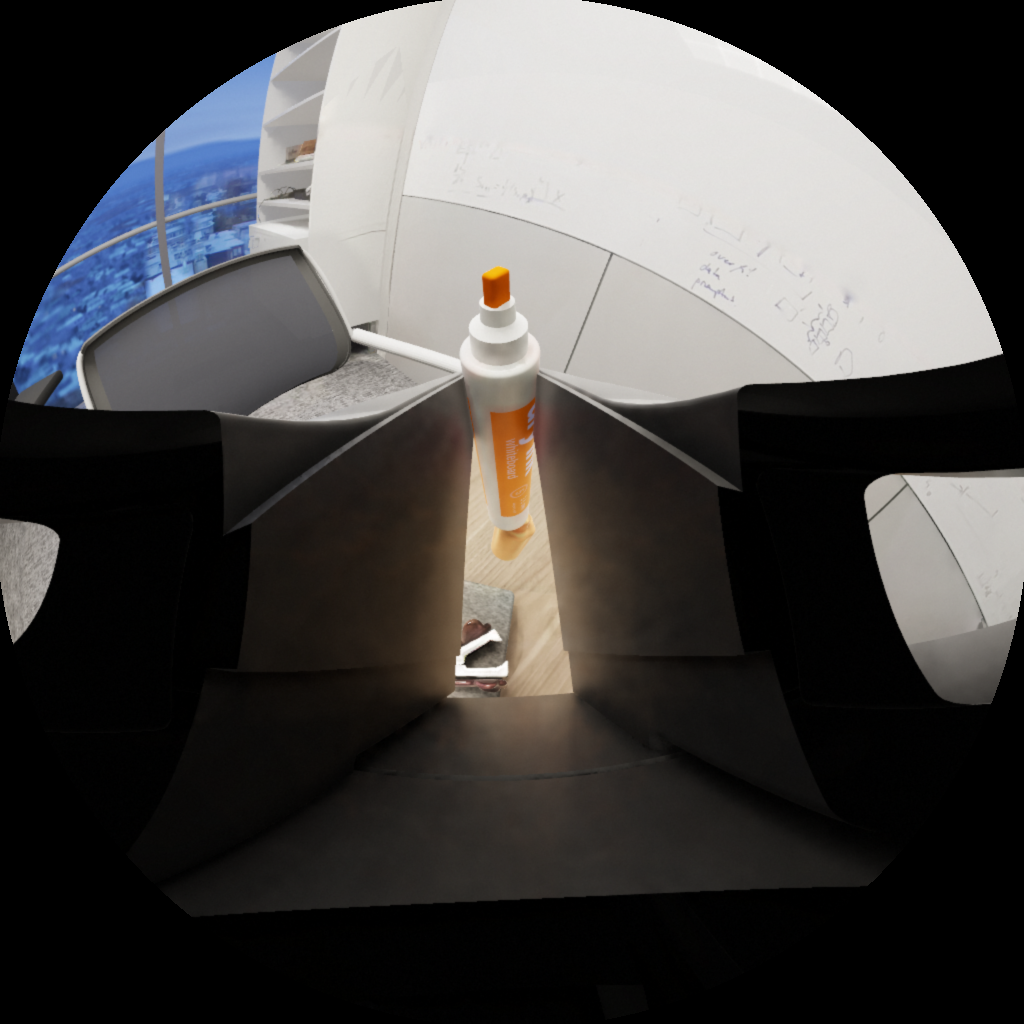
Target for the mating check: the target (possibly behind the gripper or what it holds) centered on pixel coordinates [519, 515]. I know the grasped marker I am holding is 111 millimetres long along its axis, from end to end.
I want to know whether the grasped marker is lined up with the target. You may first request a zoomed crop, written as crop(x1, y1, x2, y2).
crop(450, 430, 580, 560)
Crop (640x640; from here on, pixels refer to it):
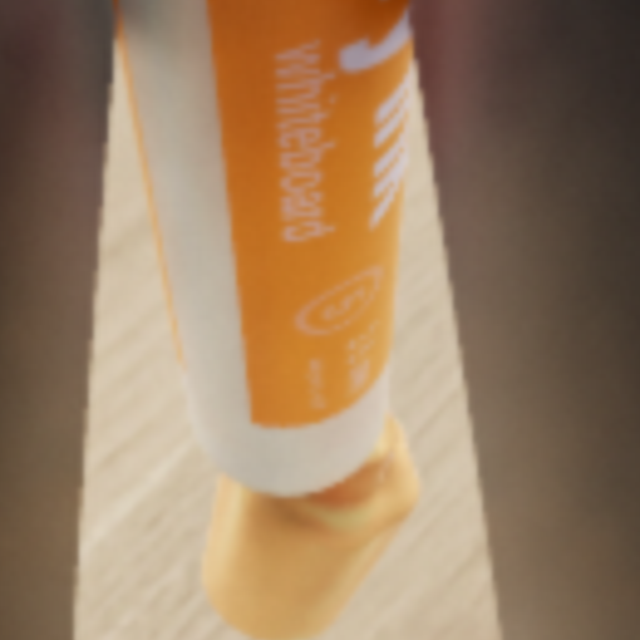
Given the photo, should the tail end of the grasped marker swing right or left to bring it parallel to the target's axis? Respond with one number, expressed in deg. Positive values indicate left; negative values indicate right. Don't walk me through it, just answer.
-9
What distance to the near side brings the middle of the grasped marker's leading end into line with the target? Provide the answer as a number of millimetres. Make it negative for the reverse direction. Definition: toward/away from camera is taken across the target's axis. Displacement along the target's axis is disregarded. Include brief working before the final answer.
Lower end at (287, 403), target at (343, 421)
Gap along the axis ≈ 6.4 mm
Pushed straight on, it lands at (271, 445)
Its miss has a component of 50.0 px to the near side
Scale that way ≈ 8.35 px/mm
Offset = 50.0 / 8.35 = 6.0 mm
So: -6.0
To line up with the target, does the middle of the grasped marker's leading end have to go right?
yes
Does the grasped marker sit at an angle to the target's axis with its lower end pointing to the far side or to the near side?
far side
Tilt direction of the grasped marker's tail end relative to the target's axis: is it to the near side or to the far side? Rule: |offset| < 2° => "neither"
near side
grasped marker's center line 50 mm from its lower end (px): (271, 101)
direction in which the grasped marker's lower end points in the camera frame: [0.01, 0.38, 0.92]
